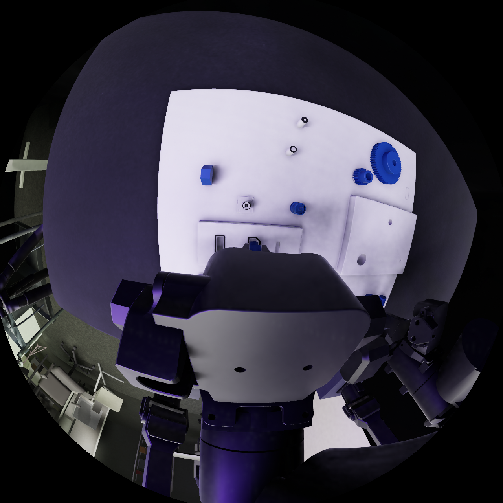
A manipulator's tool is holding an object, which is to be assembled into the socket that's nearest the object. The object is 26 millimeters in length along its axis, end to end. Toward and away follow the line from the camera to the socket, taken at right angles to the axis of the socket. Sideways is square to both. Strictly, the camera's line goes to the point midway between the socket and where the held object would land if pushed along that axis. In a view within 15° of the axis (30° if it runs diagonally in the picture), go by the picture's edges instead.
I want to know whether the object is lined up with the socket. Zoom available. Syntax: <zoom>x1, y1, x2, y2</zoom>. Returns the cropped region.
<zoom>220, 200, 320, 300</zoom>
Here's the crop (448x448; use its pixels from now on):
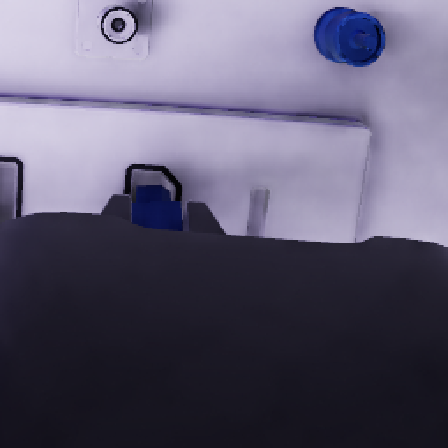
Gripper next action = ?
Tilt the object's back end 11° right and 15° closer to the camera, pivoting on its leading end. Then push it straight in.
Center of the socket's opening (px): (151, 209)
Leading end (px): (154, 214)
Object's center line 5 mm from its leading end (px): (154, 226)
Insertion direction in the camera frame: [-0.10, -0.31, 0.94]
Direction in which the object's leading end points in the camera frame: [0.00, -0.59, 0.81]
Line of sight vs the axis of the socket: 18°
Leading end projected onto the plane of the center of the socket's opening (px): (152, 208)
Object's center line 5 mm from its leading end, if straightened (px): (156, 220)
